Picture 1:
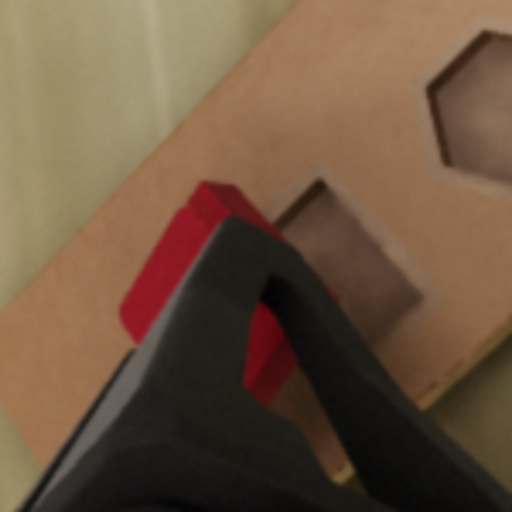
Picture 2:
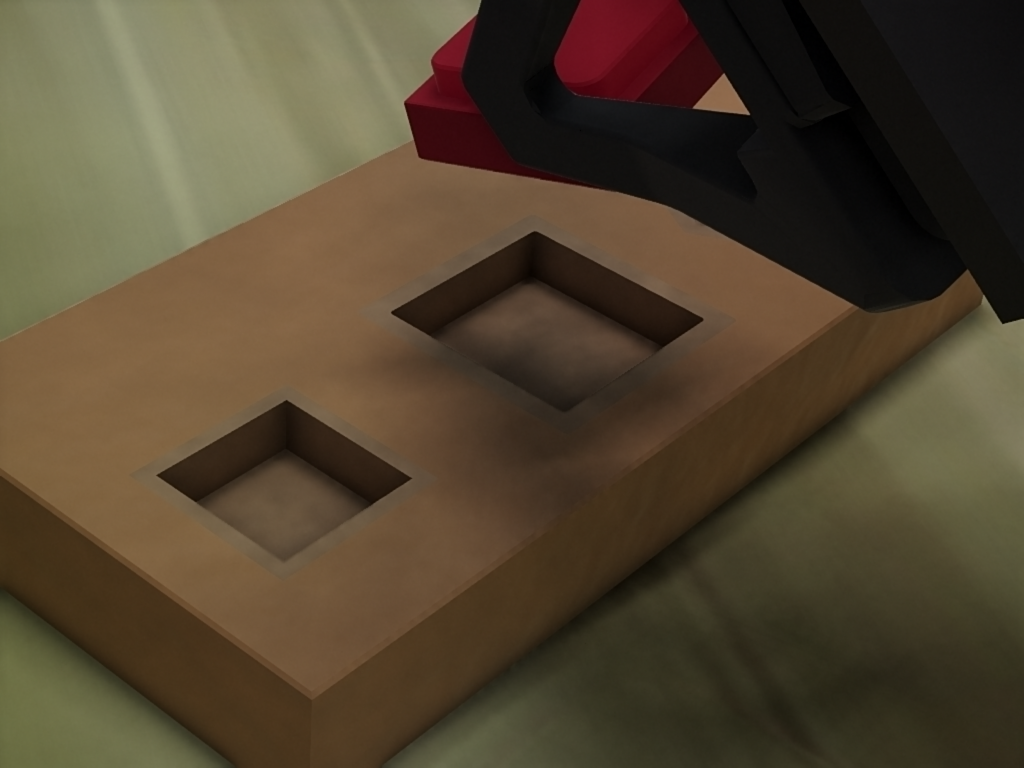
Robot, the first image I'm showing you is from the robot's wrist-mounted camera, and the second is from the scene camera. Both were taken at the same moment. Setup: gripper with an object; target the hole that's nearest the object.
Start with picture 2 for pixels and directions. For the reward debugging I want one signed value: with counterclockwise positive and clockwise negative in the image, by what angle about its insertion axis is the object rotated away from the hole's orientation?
8°

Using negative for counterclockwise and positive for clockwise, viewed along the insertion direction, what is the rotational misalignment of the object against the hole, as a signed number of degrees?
-8°

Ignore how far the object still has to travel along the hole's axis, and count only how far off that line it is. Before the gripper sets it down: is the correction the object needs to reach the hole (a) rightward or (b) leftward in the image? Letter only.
b

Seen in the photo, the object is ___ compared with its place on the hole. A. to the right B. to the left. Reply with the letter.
A

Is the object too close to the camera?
Yes.

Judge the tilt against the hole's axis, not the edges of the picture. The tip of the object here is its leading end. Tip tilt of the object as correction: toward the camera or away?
As correction, the tip should be tilted 3° toward the camera.

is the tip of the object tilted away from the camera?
yes

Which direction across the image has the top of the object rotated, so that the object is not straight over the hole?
Left
